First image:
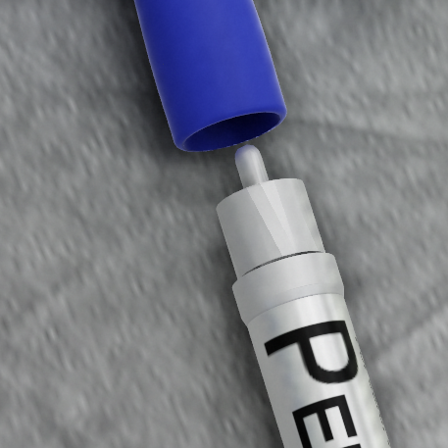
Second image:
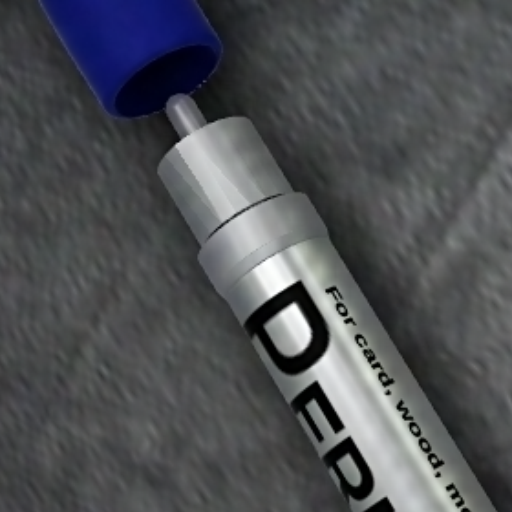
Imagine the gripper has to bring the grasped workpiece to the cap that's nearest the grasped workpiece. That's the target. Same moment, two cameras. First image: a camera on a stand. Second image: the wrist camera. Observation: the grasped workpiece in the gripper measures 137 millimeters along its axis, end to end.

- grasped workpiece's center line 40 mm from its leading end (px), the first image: (326, 409)
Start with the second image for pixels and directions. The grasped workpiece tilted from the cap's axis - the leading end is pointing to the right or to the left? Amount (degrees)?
right, 1 degree
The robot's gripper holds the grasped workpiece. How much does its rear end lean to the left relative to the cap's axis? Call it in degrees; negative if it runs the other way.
1
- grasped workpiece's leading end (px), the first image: (244, 145)
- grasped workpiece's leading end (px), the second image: (173, 96)
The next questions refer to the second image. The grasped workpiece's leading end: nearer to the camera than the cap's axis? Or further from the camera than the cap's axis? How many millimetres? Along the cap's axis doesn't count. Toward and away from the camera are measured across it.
nearer, 1.6 mm
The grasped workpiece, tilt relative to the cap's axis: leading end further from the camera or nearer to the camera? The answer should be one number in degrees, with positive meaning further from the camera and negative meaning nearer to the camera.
1
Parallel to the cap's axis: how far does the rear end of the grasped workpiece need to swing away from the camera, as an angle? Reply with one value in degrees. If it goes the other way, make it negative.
1
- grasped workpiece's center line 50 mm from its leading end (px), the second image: (386, 448)
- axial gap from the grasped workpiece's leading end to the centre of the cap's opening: 2.8 mm
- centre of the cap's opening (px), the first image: (232, 131)
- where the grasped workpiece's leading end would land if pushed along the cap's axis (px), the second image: (162, 77)
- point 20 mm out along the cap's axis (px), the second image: (249, 215)
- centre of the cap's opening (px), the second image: (166, 81)
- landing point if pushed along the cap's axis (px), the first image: (238, 127)
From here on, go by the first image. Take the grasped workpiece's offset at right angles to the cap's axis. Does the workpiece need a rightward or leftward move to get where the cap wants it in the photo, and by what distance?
Leftward, 1.1 mm
